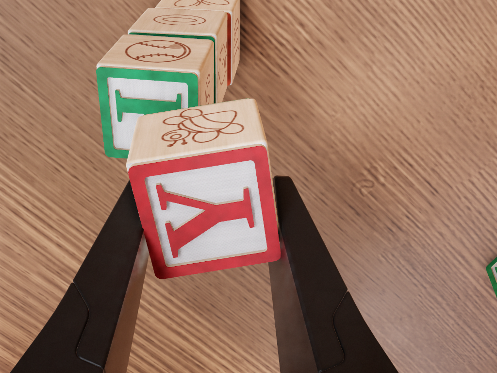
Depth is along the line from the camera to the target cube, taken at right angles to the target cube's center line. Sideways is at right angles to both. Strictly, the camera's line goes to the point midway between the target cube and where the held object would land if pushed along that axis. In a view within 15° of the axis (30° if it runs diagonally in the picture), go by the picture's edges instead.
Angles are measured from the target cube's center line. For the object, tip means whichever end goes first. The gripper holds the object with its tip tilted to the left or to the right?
The tip is tilted to the left.
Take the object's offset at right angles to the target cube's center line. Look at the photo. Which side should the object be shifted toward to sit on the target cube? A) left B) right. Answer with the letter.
A
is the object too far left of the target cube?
no
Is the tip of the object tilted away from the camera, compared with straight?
Yes
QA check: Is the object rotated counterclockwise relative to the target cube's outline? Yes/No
Yes
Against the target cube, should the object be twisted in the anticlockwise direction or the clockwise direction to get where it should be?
clockwise
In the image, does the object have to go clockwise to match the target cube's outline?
Yes.
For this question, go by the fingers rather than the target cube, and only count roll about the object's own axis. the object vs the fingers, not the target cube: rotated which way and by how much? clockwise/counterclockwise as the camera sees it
counterclockwise, 13.3°
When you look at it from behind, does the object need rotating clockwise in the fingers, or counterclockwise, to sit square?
clockwise
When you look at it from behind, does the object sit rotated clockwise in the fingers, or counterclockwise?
counterclockwise
